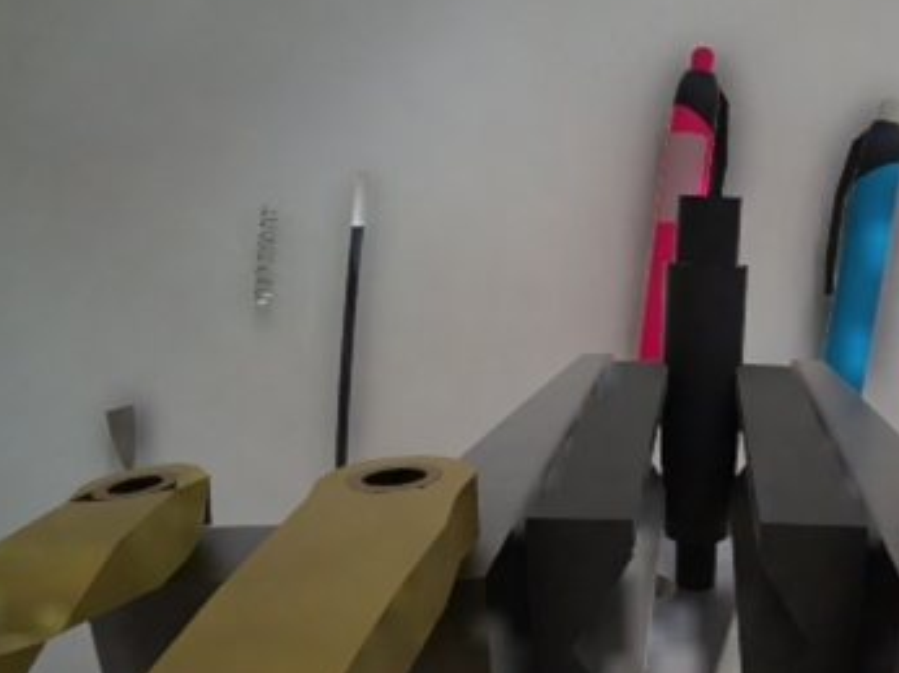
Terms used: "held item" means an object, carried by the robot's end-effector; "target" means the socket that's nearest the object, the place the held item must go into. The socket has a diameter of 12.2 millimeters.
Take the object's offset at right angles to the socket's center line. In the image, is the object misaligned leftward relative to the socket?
No
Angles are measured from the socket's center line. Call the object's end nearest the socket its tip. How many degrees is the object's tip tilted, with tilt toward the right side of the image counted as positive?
5°
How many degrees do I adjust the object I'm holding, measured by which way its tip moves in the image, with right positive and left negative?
-5°
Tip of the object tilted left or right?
Right
